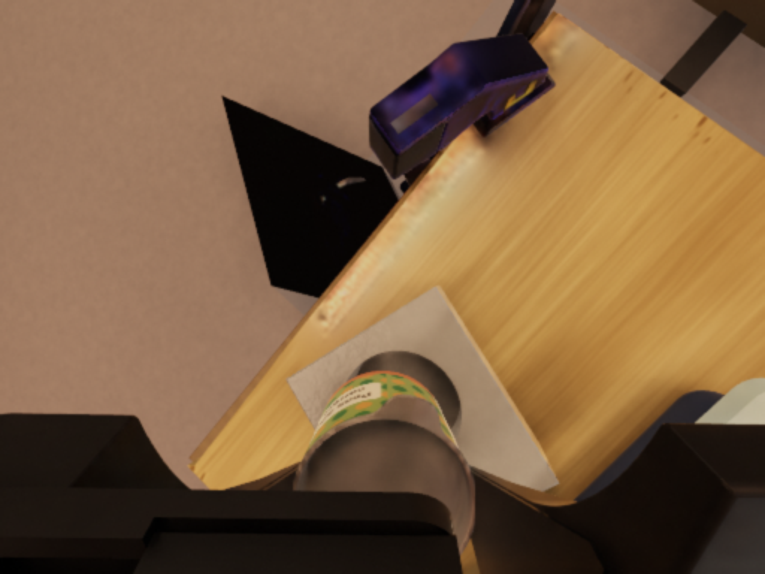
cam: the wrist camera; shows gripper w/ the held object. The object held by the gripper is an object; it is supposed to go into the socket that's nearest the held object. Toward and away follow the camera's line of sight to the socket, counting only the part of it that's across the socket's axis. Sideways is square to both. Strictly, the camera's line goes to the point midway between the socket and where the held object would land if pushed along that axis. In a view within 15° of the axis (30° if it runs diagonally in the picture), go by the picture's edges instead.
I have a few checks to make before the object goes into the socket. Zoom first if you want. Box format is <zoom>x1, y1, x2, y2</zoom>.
<zoom>260, 270, 550, 560</zoom>
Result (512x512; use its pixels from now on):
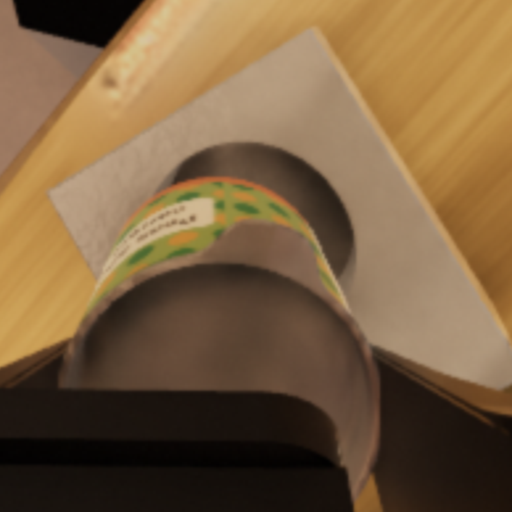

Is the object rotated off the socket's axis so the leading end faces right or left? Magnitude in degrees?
11° left

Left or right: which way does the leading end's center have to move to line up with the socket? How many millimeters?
3.5 mm right

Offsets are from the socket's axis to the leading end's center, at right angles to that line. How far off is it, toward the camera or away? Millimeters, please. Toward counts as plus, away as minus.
-6.9 mm

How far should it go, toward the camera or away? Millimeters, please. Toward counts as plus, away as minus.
+6.9 mm

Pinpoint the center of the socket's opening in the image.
[246, 249]

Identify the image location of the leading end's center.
[216, 285]

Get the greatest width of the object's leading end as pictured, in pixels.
220

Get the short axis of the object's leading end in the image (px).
212

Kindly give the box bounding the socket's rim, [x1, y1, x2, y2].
[142, 141, 356, 356]

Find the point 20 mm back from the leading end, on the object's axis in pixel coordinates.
[217, 321]

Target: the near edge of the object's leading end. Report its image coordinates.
[260, 185]

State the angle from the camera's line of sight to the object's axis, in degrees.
25

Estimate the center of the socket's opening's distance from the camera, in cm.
21.2 cm

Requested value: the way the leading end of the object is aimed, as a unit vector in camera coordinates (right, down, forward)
[-0.01, -0.07, 1.00]

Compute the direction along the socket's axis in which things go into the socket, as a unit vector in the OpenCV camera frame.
[0.18, -0.02, 0.98]

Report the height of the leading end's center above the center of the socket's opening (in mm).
15.7

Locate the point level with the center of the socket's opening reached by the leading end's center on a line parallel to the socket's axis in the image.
[226, 264]

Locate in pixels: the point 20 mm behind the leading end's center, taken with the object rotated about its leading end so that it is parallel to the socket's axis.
[201, 316]

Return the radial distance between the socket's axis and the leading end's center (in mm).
7.8
